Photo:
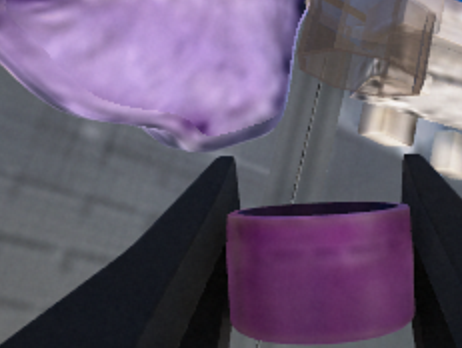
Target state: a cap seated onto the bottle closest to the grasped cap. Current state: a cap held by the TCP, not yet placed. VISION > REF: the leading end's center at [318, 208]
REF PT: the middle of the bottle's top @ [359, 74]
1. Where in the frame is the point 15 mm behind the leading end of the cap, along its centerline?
[322, 307]
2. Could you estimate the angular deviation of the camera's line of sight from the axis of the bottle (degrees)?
72 deg
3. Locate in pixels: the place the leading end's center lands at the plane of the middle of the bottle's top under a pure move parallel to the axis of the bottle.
[348, 67]
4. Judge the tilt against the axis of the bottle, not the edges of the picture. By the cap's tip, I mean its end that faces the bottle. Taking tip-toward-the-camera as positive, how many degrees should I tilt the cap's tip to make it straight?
-11 degrees
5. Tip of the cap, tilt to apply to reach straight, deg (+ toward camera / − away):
-11°
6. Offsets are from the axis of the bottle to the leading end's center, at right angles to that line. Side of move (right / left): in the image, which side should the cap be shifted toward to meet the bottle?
Right
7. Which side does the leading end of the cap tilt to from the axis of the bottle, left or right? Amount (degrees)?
Left, 15 deg
